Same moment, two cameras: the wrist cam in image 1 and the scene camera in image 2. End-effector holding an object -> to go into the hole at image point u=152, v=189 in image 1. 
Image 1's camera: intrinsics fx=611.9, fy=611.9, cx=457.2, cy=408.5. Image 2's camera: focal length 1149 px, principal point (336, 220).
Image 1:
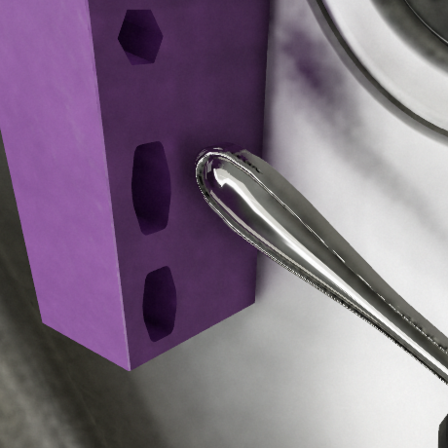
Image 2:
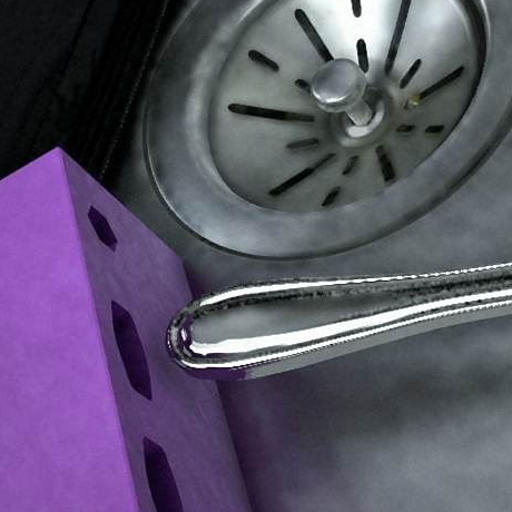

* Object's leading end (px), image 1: (200, 157)
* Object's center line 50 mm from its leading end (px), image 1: (355, 284)
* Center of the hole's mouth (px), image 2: (131, 349)
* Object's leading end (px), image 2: (170, 342)
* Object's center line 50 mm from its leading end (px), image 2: (392, 306)
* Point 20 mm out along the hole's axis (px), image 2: (215, 303)
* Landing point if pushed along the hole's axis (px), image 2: (158, 349)
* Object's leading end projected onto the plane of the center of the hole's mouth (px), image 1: (191, 152)

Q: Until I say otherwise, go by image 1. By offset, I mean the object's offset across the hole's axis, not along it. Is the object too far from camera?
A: Yes

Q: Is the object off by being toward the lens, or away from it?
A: Away from the lens, 8 mm.

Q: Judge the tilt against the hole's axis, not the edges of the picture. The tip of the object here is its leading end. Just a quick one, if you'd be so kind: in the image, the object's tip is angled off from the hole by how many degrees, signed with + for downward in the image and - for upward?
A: -14.5°

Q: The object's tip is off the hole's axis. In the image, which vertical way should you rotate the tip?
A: Down

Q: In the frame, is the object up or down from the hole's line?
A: It's up from the line in the frame.

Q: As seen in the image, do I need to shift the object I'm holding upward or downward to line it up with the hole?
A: downward

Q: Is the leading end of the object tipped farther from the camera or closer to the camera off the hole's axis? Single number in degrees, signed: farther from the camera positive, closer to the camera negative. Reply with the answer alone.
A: -13.3

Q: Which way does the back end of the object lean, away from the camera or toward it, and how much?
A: Away from the camera, 13.3 degrees.
